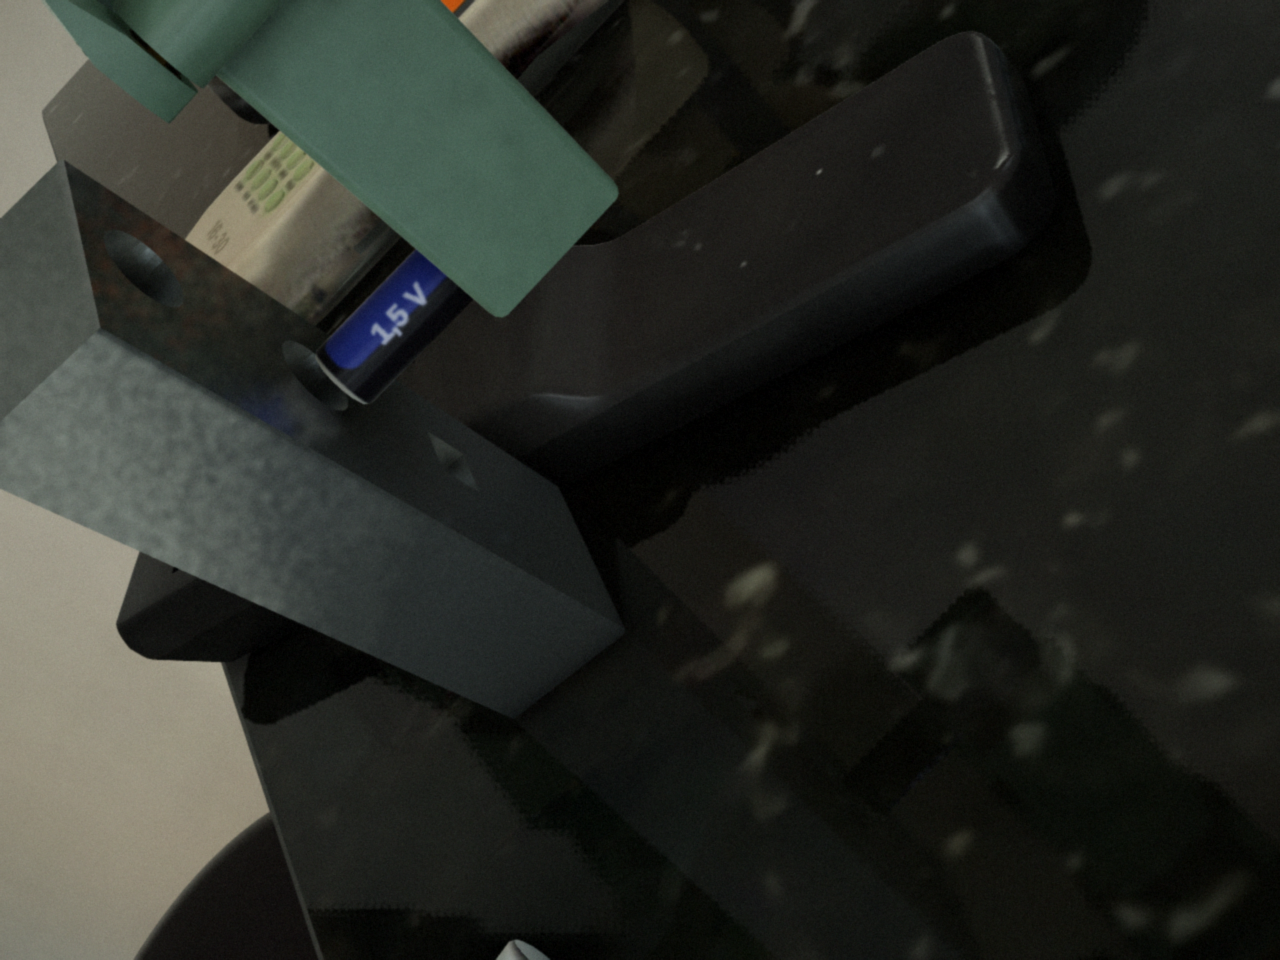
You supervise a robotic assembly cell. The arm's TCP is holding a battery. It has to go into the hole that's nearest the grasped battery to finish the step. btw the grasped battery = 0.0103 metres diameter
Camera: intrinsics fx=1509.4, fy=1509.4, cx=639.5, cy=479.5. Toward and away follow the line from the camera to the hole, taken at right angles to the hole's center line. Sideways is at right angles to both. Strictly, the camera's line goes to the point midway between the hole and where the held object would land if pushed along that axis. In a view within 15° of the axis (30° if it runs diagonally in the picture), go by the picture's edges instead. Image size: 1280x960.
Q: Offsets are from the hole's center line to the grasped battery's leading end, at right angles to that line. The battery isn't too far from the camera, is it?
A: No, it isn't.

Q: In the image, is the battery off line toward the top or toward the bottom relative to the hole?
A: Toward the bottom

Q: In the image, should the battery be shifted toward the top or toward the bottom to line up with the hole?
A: Toward the top

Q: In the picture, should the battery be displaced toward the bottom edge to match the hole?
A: No

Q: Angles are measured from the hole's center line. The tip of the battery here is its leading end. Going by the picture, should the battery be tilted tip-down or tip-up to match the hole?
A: tip-up

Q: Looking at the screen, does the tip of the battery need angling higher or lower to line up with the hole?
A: Higher

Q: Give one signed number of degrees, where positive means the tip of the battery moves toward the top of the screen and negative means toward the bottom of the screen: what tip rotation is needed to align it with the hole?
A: 4

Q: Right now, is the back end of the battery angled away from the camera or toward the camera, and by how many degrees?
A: Away from the camera, 11 degrees
